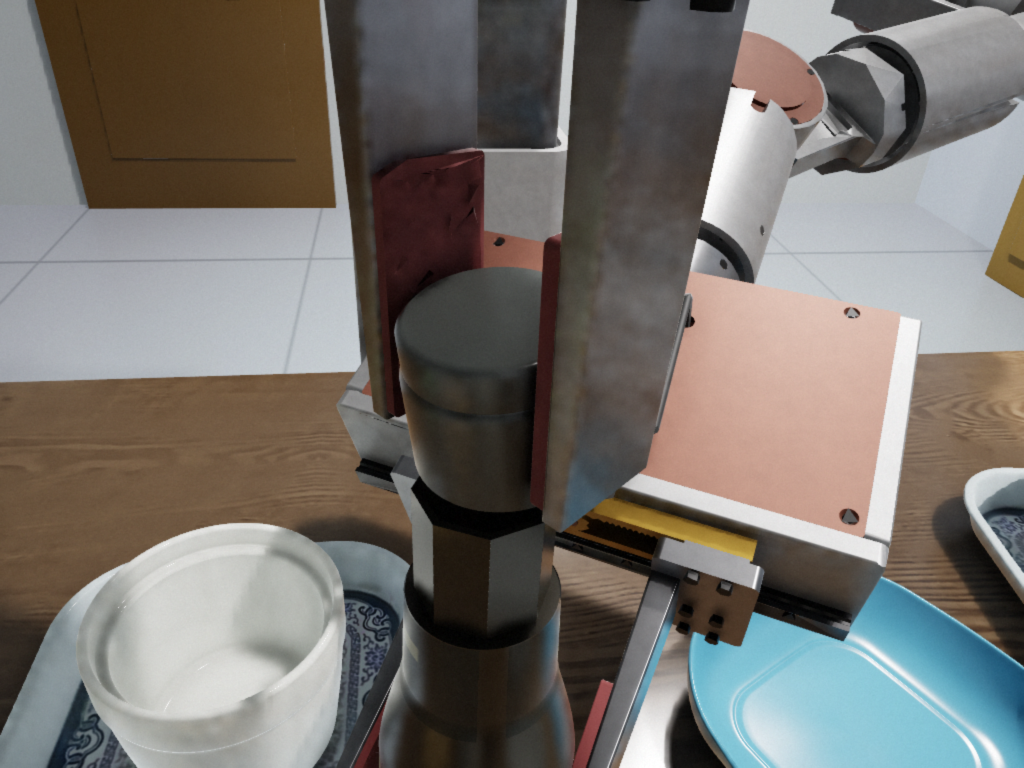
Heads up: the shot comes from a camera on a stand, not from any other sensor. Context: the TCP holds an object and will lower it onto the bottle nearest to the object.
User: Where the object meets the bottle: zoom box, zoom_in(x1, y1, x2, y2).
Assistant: zoom_in(300, 290, 680, 670)
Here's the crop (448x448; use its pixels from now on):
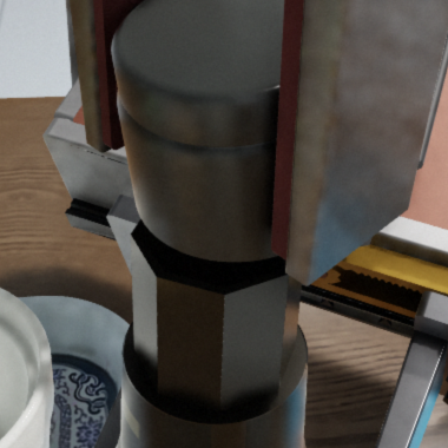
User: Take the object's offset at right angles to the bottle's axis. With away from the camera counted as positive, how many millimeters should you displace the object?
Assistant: -3 mm
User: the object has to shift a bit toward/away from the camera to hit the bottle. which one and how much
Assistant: toward, 3 mm
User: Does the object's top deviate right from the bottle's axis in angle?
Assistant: No
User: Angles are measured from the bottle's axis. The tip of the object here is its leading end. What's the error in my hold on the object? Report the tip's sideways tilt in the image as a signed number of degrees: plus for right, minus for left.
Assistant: 6°
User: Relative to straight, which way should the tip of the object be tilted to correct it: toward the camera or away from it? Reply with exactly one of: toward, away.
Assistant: toward
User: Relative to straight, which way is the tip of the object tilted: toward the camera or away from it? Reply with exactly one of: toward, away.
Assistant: away
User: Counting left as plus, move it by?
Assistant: 3 mm
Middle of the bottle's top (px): (219,232)
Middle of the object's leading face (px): (241,182)
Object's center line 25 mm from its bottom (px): (228,38)
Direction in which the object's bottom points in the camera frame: [0.06, 0.79, 0.61]
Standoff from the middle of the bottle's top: 7 mm
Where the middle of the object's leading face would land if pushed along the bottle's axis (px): (239,219)
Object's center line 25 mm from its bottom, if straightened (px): (248,29)
